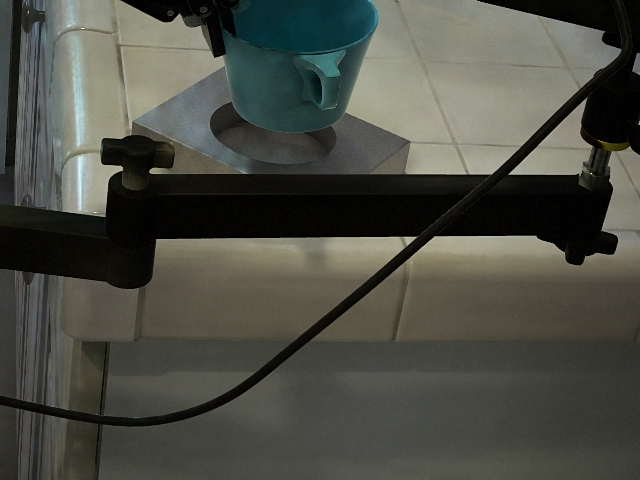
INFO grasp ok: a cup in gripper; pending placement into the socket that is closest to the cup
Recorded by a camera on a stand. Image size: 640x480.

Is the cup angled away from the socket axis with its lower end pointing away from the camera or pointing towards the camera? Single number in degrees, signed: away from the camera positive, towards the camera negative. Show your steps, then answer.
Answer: If it were straight, the cup would be seen about 60° from end-on
It's seen about 59° from end-on
Its top leans 60 - 59 = 1° towards the camera, so its lower end points away from the camera
=> 1
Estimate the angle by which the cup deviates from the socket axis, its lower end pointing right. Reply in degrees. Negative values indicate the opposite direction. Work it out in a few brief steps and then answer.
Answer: Lower end at (289, 105)
50 mm back along its center line: (293, 32)
If it were straight, that would be at (300, 32)
The difference has a component of 7.1 px left
At about 1.7 px/mm, that's 7.1 / 1.7 = 4.2 mm
Its top leans asin(4.2 / 50) = 5° that way, so its lower end points right
=> 5
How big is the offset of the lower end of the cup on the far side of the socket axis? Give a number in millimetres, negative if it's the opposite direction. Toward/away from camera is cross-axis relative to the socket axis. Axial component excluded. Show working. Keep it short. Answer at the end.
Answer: Lower end at (289, 105), socket at (273, 130)
Gap along the axis ≈ 24.1 mm
Pushed straight in, it lands at (284, 139)
Its miss has a component of 7.8 px towards the camera
Scale that way ≈ 0.83 px/mm
Offset = 7.8 / 0.83 = 9.4 mm
=> -9.4
